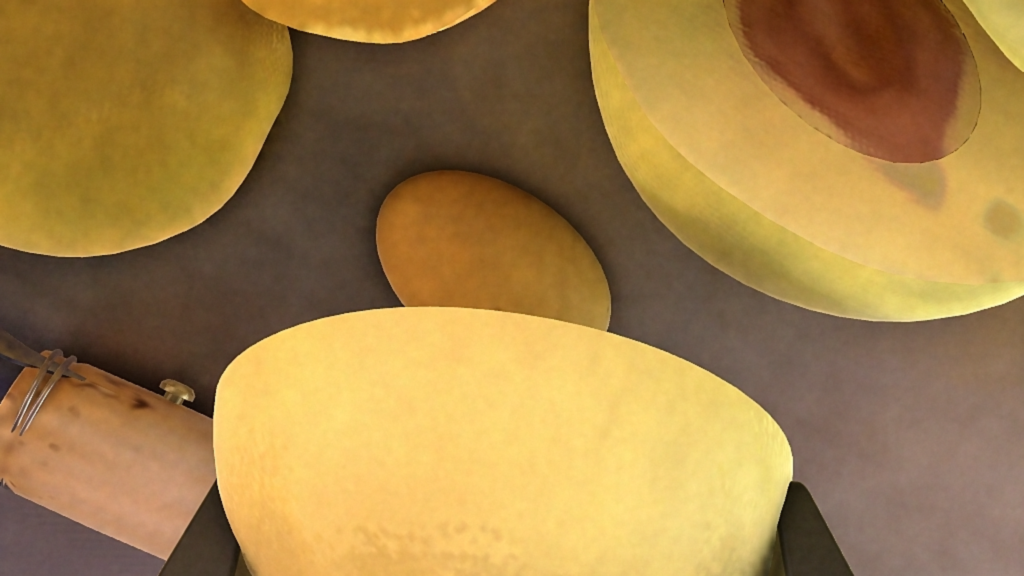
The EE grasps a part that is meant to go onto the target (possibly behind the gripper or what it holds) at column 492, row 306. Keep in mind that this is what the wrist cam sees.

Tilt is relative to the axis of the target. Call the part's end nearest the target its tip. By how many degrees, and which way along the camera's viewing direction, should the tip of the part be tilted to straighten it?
29° away from the camera
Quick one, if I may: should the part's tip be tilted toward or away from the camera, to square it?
Away
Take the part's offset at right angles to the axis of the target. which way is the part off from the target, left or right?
right
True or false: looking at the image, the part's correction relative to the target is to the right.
False
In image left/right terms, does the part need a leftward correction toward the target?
Yes
